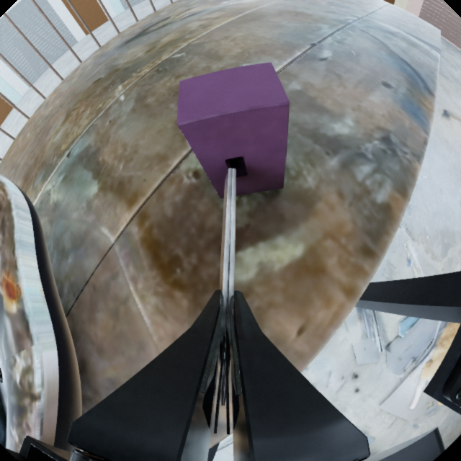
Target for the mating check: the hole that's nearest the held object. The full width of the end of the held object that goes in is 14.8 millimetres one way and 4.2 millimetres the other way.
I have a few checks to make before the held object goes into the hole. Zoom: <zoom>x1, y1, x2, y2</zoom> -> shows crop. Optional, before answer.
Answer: <zoom>140, 130, 320, 310</zoom>
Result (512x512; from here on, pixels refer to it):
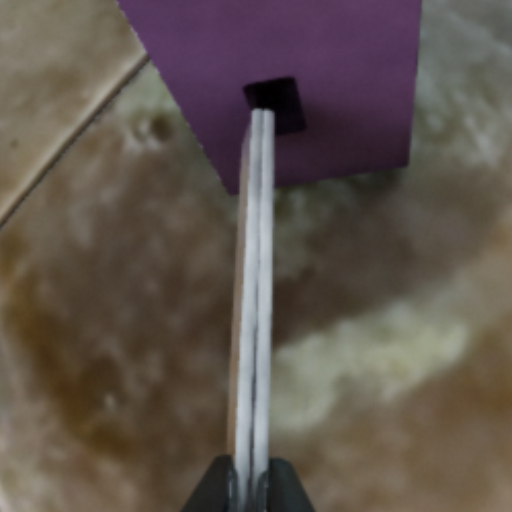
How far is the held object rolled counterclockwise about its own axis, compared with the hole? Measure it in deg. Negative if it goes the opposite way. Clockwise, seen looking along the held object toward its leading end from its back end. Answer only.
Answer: -19
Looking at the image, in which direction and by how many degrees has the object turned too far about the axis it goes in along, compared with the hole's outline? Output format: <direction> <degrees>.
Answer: clockwise 19
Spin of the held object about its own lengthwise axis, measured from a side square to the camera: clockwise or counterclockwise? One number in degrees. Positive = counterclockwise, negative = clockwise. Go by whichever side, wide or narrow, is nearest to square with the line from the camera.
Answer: -8
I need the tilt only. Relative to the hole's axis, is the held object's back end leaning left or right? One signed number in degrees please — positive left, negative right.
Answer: 8
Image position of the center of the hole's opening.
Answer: (276, 109)
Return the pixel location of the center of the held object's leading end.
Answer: (257, 128)
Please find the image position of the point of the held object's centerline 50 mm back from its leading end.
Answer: (247, 405)
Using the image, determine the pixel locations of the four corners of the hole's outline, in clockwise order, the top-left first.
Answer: (241, 85), (294, 75), (307, 130), (261, 138)
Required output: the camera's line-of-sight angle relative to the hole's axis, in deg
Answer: 58°
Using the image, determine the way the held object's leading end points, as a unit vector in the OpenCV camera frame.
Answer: [0.03, -0.96, 0.26]
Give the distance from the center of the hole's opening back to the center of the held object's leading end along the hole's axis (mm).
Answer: 3.7 mm
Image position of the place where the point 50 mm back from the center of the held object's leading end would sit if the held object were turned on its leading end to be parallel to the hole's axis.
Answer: (291, 403)
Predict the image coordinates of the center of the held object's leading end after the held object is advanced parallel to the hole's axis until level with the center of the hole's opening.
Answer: (255, 111)
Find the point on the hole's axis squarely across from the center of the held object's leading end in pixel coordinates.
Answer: (279, 125)
